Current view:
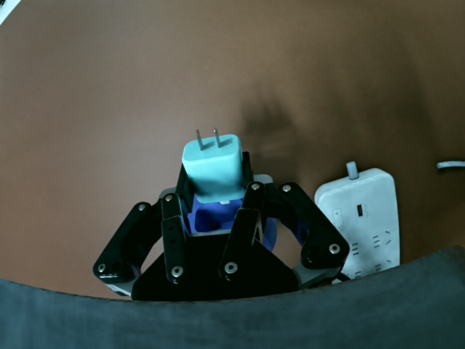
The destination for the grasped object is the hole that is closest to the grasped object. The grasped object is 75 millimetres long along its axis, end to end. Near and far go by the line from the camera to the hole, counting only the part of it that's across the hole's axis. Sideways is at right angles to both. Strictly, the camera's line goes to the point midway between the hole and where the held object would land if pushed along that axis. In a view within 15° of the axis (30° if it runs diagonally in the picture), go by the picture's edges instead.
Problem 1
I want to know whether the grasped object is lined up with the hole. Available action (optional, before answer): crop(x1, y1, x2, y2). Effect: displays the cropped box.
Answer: crop(120, 100, 280, 260)
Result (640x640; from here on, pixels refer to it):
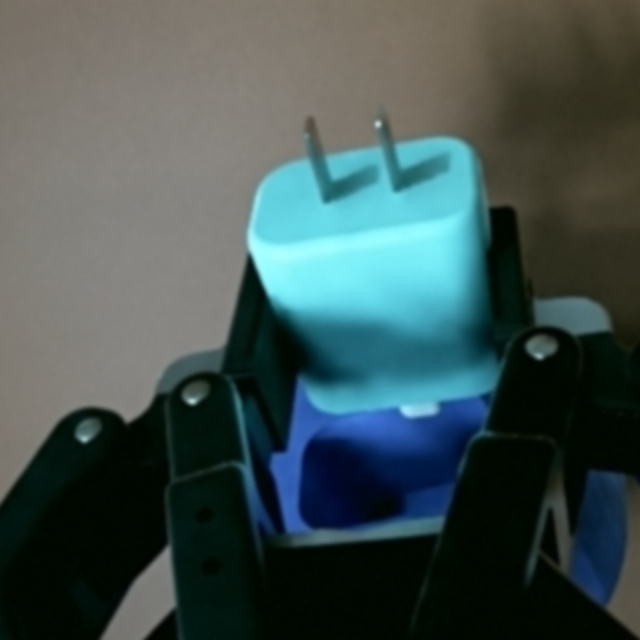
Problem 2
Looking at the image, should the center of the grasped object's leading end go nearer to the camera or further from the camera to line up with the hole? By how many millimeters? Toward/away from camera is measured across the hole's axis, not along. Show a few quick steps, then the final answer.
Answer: Leading end at [423, 409], hole at [391, 458]
Gap along the axis ≈ 1.4 mm
Pushed straight in, it lands at [425, 413]
Its miss has a component of 19.6 px further from the camera
Scale that way ≈ 3.31 px/mm
Offset = 19.6 / 3.31 = 5.9 mm
Answer: Nearer, 5.9 mm
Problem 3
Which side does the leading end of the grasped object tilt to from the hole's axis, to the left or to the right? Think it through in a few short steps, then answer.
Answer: Leading end at [423, 409]
50 mm back along its center line: [374, 230]
If it were straight, that would be at [325, 246]
The difference has a component of 48.6 px to the right
At about 5.39 px/mm, that's 48.6 / 5.39 = 9.0 mm
Its back end leans asin(9.0 / 50) = 10° that way, so its leading end points to the left
Answer: Left
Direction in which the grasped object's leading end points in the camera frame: [0.16, 0.74, 0.66]
